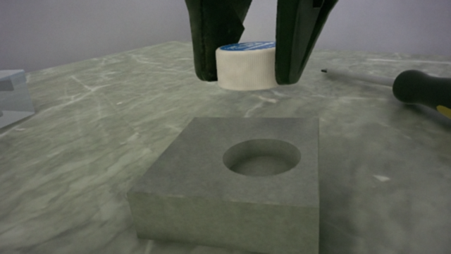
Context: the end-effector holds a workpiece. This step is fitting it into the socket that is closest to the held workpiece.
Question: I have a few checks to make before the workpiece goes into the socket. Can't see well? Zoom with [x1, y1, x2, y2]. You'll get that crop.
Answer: [180, 0, 370, 190]
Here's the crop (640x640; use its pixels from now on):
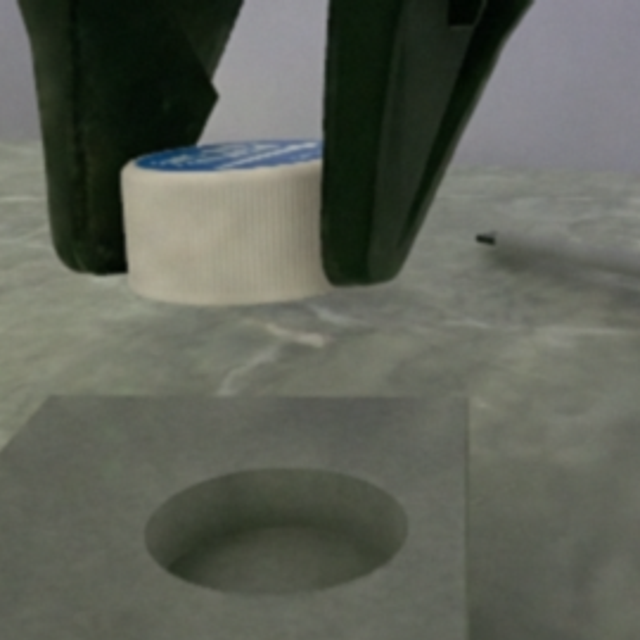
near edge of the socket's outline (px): [279, 594]
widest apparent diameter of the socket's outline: 264 px
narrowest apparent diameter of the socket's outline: 126 px

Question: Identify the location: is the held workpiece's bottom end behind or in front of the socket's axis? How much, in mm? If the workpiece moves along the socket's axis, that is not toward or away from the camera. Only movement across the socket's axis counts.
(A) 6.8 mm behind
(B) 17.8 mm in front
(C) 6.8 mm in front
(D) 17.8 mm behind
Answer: D

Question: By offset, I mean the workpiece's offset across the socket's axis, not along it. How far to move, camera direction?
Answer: 17.8 mm toward the camera.
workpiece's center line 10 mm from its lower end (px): [242, 194]
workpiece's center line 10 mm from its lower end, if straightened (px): [241, 195]
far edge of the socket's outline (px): [270, 468]

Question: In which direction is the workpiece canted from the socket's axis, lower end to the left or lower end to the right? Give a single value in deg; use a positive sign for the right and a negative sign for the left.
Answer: -1
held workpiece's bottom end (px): [247, 275]
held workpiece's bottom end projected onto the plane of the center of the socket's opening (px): [259, 462]
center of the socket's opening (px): [274, 524]
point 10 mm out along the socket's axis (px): [269, 448]

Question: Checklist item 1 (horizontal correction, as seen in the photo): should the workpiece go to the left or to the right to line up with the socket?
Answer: Right

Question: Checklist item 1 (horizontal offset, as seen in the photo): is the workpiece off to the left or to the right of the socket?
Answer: Left

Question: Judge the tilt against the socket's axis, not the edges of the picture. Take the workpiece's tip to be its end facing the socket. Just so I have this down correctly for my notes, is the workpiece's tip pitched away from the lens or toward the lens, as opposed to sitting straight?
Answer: Toward

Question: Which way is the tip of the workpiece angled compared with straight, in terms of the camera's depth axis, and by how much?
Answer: Toward the camera, 2°
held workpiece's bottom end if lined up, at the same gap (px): [261, 317]
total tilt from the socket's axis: 2°
